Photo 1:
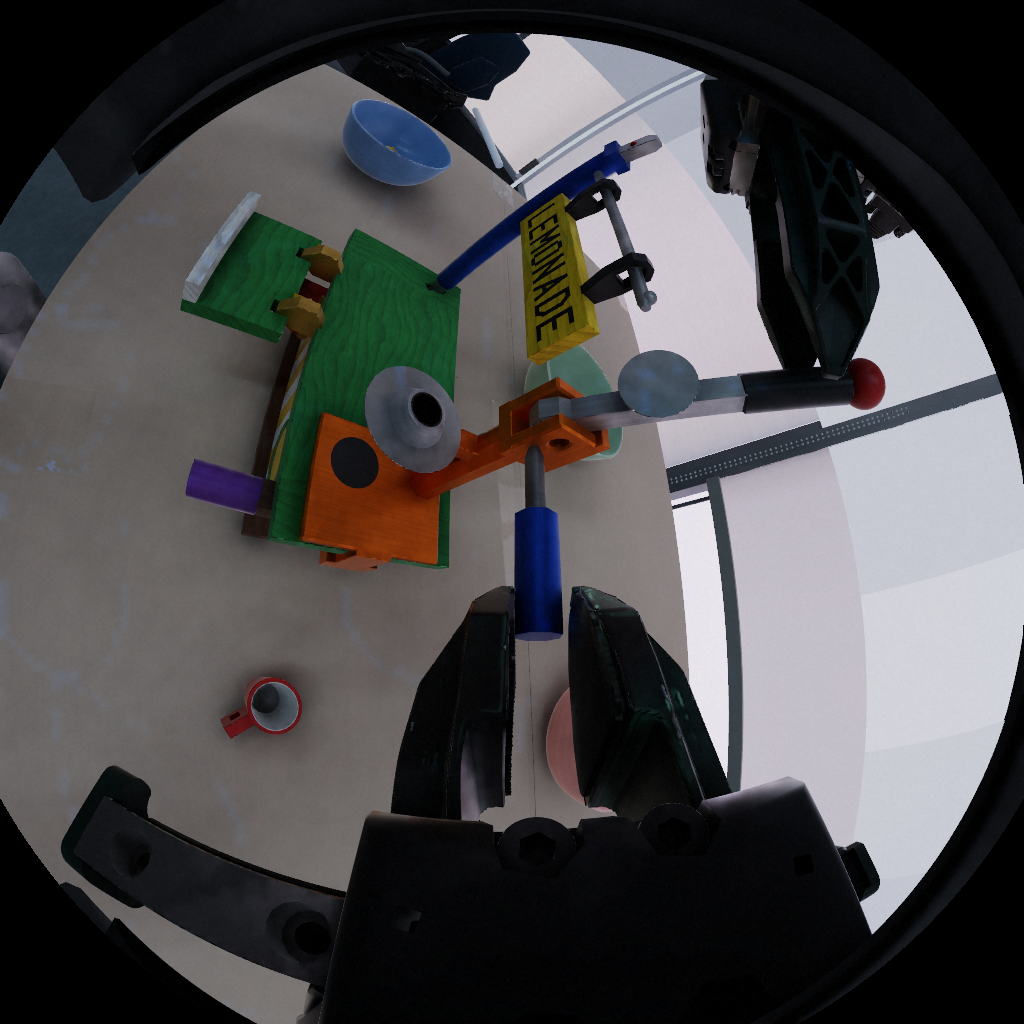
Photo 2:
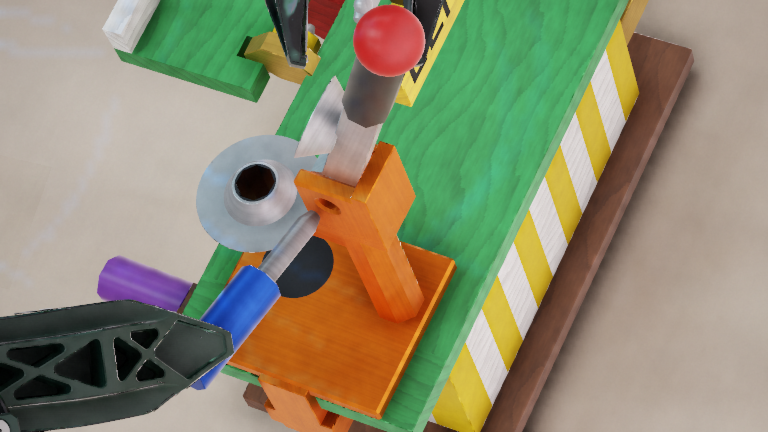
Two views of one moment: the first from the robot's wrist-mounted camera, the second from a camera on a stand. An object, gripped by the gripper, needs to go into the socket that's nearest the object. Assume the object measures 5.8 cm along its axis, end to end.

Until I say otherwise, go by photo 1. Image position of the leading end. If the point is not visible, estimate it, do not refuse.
(534, 448)
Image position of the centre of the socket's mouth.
(559, 444)
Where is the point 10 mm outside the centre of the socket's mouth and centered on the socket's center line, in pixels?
(561, 473)
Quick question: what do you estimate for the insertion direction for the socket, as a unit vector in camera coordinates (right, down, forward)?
[-0.01, -0.96, 0.30]
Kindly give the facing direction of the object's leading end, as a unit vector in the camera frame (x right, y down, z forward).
[0.01, -0.88, 0.48]
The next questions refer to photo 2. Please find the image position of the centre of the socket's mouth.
(327, 205)
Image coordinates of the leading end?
(315, 214)
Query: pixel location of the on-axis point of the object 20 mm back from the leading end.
(271, 268)
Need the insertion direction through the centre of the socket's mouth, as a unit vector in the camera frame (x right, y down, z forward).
[0.42, -0.84, 0.34]
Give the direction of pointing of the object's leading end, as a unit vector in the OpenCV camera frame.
[0.57, -0.73, 0.38]
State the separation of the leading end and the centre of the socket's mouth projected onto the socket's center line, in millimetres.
0.9
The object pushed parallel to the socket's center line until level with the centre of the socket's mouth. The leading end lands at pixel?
(316, 211)
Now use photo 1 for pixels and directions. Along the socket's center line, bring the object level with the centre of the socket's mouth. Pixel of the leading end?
(533, 445)
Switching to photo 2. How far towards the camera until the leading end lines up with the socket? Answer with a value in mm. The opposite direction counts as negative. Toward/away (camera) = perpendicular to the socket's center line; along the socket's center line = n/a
7.7
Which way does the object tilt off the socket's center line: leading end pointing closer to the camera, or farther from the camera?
farther
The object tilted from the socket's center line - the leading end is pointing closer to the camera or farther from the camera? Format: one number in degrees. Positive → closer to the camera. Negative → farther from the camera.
-2.9
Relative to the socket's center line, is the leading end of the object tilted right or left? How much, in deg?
11.2° right
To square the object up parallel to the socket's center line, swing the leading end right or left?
left
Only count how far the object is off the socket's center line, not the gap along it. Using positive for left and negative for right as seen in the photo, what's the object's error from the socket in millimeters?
+2.0 mm
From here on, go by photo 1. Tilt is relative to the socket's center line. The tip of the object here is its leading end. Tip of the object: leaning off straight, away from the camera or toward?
Away
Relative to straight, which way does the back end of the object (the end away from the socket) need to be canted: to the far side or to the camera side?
Far side
